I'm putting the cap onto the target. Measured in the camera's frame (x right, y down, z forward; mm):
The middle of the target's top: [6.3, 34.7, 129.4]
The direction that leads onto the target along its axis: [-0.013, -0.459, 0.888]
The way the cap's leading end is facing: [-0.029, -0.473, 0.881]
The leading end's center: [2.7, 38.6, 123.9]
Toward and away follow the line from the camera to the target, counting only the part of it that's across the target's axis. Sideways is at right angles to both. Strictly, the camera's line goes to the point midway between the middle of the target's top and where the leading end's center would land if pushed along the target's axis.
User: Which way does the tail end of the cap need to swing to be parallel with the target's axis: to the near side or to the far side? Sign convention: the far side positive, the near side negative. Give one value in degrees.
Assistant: -1
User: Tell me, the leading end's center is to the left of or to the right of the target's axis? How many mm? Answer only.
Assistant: 3.8 mm left
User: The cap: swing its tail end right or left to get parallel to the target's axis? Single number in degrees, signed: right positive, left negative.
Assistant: -1
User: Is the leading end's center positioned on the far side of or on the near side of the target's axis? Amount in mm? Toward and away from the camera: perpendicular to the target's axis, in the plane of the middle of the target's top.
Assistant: 0.7 mm to the far side
